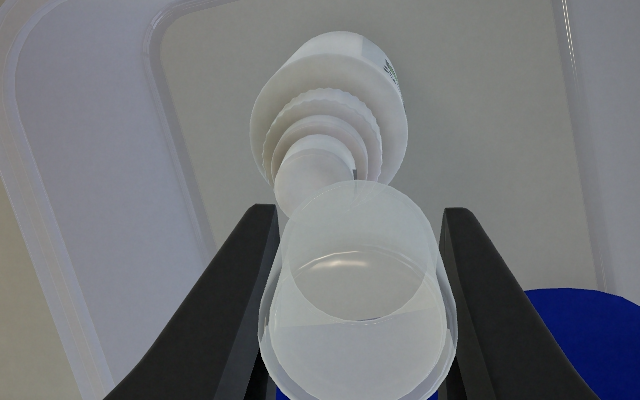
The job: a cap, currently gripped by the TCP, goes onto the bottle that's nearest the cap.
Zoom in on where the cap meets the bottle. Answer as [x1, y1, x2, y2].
[230, 60, 570, 400]
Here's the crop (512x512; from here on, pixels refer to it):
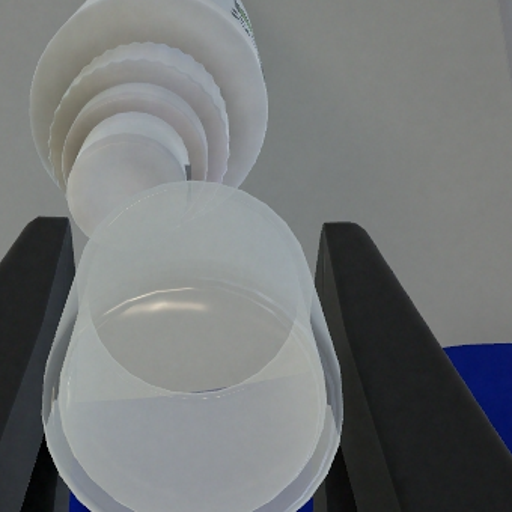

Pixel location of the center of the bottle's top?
[126, 195]

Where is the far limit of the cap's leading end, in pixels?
[176, 401]

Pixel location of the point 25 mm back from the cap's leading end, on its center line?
[191, 407]

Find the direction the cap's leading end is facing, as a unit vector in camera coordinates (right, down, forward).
[0.05, -0.25, 0.97]

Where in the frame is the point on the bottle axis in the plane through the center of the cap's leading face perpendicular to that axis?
[108, 266]

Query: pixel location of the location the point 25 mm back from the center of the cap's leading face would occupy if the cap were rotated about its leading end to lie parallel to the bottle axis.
[187, 416]

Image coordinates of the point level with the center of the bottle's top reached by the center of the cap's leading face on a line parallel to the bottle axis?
[195, 217]

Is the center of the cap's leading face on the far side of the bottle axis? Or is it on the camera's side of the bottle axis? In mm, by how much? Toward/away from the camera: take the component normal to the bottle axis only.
Far side, 1.4 mm

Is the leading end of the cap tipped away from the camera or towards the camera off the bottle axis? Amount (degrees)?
Away, 2 degrees
